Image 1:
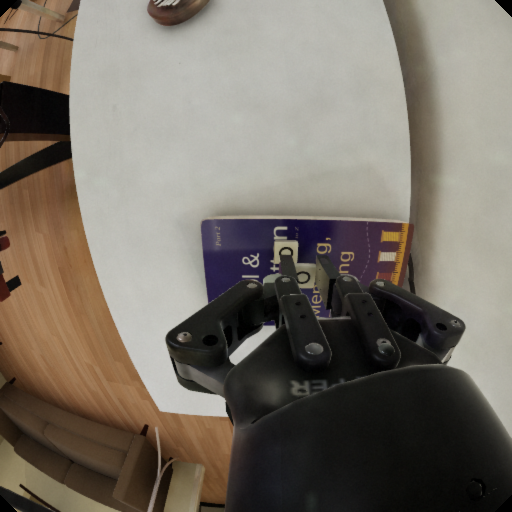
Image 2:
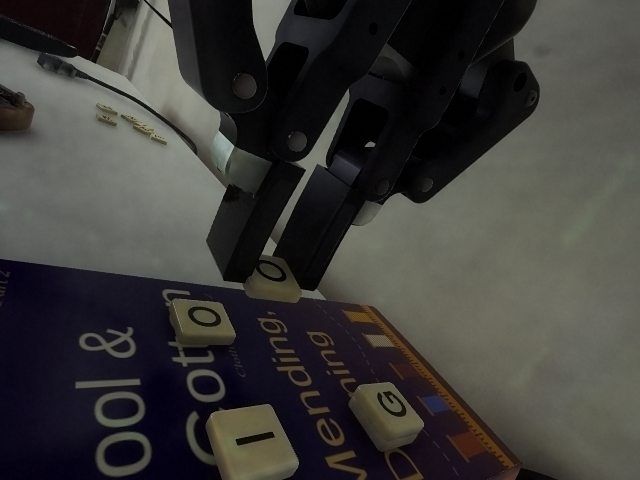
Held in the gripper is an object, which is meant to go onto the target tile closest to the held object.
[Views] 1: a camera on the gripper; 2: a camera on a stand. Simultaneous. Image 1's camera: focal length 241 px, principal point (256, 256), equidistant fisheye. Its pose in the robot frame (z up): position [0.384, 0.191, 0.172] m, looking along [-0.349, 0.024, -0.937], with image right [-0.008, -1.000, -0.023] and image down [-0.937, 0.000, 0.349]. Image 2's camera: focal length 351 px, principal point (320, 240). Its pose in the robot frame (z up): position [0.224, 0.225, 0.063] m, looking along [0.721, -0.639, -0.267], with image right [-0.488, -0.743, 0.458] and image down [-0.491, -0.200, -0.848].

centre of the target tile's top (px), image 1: (286, 253)
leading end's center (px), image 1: (301, 274)
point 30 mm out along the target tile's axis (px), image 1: (290, 267)
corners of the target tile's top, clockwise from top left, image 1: (274, 241), (298, 241), (297, 264), (274, 264)
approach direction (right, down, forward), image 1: [0.02, -0.35, 0.94]
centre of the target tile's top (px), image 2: (204, 316)
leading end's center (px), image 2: (264, 280)
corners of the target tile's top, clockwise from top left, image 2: (171, 296), (222, 301), (238, 336), (182, 334)
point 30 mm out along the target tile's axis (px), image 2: (239, 243)
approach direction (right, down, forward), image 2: [-0.46, 0.85, 0.27]
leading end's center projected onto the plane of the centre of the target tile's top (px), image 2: (237, 333)
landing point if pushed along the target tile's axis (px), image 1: (297, 263)
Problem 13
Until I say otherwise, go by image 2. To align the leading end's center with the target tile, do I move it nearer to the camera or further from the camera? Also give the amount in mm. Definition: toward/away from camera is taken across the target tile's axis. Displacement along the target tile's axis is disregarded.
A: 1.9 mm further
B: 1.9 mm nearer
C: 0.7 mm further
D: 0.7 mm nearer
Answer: A
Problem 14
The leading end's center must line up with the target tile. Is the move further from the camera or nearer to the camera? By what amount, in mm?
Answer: 1.9 mm further
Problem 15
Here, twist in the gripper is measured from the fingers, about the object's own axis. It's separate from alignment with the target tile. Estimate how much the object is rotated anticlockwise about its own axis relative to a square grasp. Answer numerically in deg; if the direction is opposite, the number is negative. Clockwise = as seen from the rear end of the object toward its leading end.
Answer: -1.1
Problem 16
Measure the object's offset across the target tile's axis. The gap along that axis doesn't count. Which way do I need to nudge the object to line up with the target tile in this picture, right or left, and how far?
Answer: Left, 12.9 mm
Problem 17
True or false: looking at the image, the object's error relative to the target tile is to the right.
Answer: True
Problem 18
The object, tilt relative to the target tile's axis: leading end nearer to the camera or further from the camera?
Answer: further
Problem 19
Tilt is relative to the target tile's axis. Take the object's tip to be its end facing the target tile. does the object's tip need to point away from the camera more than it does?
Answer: no
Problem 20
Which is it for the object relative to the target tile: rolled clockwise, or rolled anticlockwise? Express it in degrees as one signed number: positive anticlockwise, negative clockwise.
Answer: -1.4
